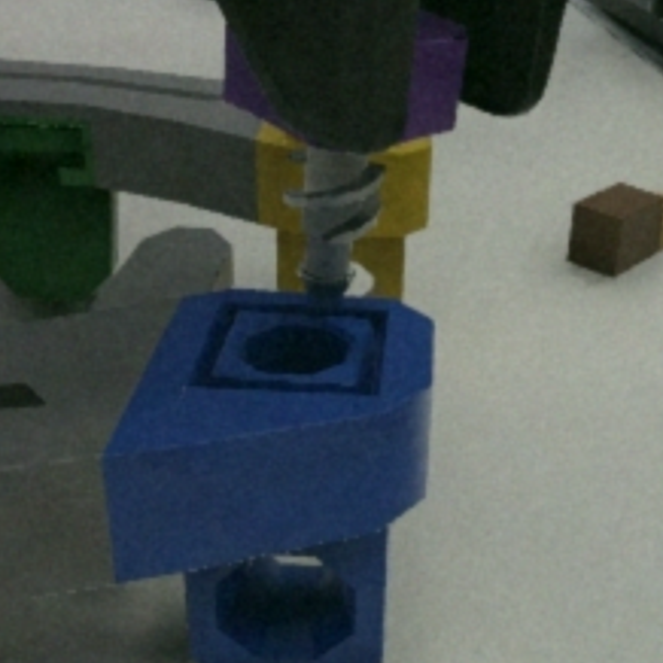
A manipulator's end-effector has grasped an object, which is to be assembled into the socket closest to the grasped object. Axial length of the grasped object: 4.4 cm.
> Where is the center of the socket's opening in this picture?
[294, 344]
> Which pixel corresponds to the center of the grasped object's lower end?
[324, 290]
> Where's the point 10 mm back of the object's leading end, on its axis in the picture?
[331, 217]
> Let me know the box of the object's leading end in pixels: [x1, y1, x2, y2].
[299, 278, 350, 302]
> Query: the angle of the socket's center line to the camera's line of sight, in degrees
61°
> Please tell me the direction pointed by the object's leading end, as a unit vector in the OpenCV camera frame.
[-0.18, 0.85, 0.50]
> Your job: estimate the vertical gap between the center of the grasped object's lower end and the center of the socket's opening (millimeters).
2 mm
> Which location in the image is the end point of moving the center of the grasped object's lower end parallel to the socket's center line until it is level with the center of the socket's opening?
[324, 302]
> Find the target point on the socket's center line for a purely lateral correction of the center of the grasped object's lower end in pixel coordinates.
[294, 331]
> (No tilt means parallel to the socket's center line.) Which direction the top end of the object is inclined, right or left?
It is inclined to the right.
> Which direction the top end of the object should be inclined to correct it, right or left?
It should be inclined to the left.
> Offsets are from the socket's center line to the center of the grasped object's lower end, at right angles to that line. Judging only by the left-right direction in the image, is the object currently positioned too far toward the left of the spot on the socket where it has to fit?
No
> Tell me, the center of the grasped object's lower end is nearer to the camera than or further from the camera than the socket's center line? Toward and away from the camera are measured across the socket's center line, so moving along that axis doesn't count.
Further
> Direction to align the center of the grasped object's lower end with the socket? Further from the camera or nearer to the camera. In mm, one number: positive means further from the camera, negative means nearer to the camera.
-11
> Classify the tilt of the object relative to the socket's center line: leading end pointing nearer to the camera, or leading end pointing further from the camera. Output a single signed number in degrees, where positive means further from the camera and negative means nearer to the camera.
3
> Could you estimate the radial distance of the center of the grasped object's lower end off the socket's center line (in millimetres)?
11 mm
